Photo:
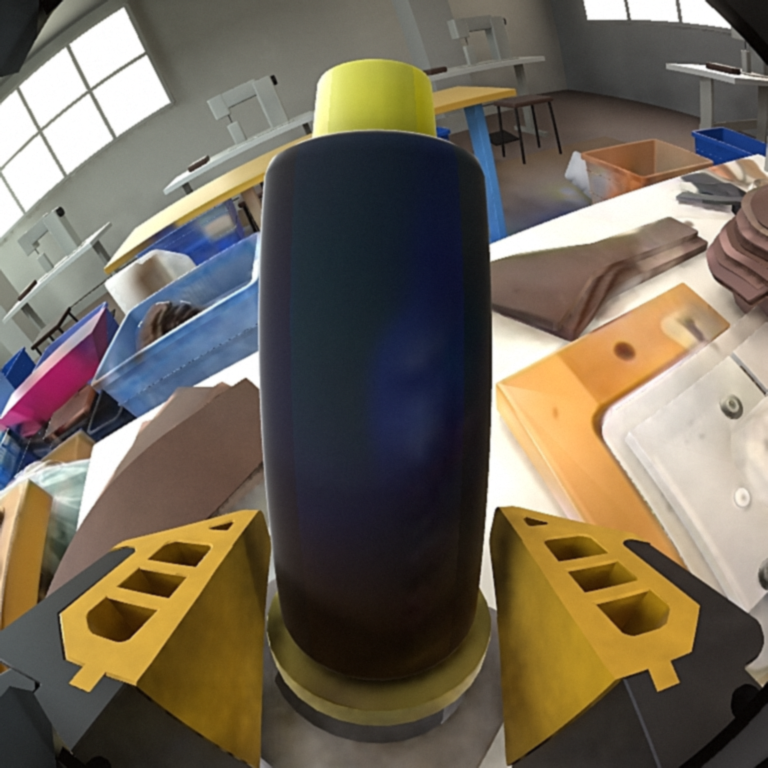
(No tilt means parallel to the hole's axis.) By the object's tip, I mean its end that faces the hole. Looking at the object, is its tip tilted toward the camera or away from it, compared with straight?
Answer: away
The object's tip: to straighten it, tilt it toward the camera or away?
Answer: Toward, by 2°.
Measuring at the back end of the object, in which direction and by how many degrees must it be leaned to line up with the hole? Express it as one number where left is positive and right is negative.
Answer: -9°
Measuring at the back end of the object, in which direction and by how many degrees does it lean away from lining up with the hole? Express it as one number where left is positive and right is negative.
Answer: +9°
